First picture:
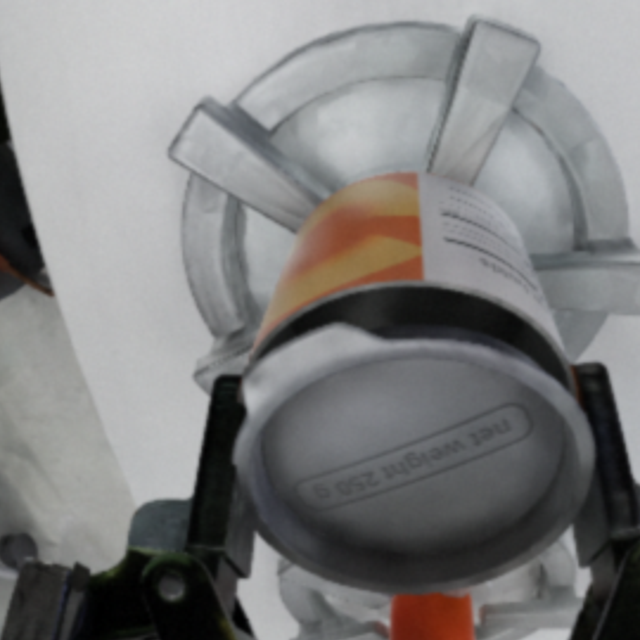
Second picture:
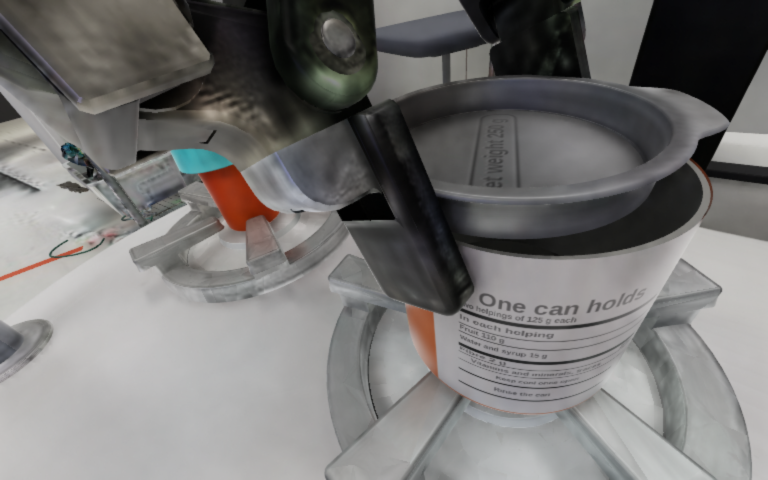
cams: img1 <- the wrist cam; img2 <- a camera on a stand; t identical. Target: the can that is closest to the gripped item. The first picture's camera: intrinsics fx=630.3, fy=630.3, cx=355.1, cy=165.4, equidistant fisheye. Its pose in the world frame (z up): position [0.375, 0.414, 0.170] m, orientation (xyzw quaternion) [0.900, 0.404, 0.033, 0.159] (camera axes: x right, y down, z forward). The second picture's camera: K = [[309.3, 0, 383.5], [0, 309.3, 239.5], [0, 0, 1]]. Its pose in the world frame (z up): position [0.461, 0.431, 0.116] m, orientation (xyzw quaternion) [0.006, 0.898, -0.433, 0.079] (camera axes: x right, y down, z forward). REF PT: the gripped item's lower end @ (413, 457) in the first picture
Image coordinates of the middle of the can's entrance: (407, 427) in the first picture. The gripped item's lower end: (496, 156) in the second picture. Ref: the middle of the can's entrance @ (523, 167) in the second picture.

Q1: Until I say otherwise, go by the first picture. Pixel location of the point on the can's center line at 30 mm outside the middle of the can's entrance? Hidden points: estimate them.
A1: (406, 554)
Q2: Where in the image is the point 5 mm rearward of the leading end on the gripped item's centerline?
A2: (413, 475)
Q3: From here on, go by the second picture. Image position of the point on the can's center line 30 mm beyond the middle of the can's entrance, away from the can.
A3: (545, 8)
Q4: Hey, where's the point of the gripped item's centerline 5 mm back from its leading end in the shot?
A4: (498, 136)
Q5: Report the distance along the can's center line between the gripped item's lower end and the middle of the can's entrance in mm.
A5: 1.9 mm
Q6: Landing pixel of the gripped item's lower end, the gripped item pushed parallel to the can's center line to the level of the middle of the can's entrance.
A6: (495, 164)
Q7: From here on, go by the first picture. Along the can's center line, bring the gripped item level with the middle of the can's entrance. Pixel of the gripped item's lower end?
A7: (413, 451)
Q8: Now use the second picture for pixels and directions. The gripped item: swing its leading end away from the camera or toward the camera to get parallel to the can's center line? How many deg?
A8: Toward, 2 deg
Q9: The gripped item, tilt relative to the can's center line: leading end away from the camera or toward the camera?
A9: Away
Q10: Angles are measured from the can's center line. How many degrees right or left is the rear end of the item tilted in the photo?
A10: 2° right.
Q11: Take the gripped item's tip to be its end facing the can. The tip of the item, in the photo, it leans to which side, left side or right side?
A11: left
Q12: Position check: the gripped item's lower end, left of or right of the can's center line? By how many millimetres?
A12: Left, 6.2 mm
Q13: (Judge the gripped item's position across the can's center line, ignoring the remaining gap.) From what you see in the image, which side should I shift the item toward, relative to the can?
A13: The right
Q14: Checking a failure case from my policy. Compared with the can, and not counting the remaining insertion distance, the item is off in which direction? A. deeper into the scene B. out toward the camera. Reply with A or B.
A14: A
